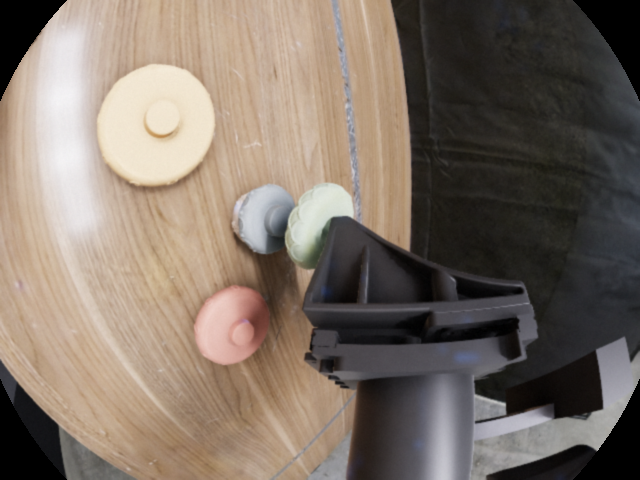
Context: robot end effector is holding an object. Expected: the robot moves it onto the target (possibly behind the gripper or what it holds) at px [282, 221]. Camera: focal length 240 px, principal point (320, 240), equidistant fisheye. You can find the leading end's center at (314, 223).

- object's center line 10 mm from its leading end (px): (324, 228)
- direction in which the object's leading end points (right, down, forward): [-0.76, -0.37, 0.54]
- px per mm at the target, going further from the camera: 0.9
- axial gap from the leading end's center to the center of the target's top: 30 mm
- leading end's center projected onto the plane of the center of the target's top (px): (287, 219)

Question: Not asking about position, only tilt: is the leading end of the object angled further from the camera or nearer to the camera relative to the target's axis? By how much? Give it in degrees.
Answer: nearer, 3.9°

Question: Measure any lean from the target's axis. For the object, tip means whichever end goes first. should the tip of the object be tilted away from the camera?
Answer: yes

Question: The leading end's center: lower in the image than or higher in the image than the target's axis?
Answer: higher

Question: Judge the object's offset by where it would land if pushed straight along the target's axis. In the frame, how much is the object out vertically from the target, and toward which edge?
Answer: 3 mm, toward the top edge

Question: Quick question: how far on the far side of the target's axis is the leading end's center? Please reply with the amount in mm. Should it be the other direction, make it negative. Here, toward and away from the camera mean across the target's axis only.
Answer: 5

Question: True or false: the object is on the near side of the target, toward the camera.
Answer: False

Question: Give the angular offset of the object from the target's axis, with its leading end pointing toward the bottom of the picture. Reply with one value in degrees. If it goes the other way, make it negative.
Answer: -11.5

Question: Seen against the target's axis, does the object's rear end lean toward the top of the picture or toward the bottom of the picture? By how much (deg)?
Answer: down, 11.5°
